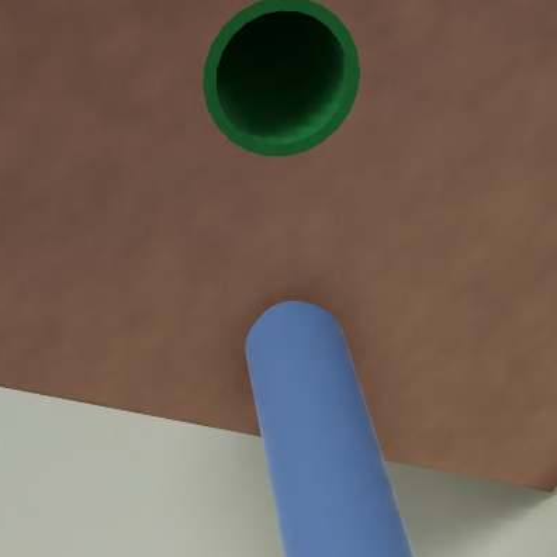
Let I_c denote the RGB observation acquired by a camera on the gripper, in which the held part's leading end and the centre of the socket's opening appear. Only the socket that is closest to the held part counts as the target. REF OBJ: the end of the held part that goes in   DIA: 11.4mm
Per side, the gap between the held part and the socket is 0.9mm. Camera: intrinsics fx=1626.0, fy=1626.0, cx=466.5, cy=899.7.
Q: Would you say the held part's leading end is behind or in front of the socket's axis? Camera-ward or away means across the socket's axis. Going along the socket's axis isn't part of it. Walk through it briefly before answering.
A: Leading end at (291, 333), socket at (282, 79)
Gap along the axis ≈ 18.7 mm
Pushed straight in, it lands at (250, 229)
Its miss has a component of 121.8 px away from the viewer
Scale that way ≈ 9.1 px/mm
Offset = 121.8 / 9.1 = 13.4 mm
Final answer: behind
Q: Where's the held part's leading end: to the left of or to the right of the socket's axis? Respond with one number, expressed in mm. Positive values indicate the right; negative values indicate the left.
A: -9.1
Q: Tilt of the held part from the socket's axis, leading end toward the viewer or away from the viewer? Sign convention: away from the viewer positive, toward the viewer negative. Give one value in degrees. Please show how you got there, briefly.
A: If it were straight, the held part would be seen about 37° from end-on
It's seen about 38° from end-on
Its back end leans 38 - 37 = 1° away from the viewer, so its leading end points toward the viewer
Final answer: -1
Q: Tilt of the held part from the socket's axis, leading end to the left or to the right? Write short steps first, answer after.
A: Leading end at (291, 333)
20 mm back along its center line: (326, 469)
If it were straight, that would be at (342, 459)
The difference has a component of 19.2 px to the left
At about 10.64 px/mm, that's 19.2 / 10.64 = 1.8 mm
Its back end leans asin(1.8 / 20) = 5° that way, so its leading end points to the right
Final answer: right
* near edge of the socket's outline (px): (257, 16)
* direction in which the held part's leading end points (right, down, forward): [-0.22, -0.82, 0.52]
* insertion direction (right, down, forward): [-0.30, -0.78, 0.55]
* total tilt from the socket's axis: 5 degrees
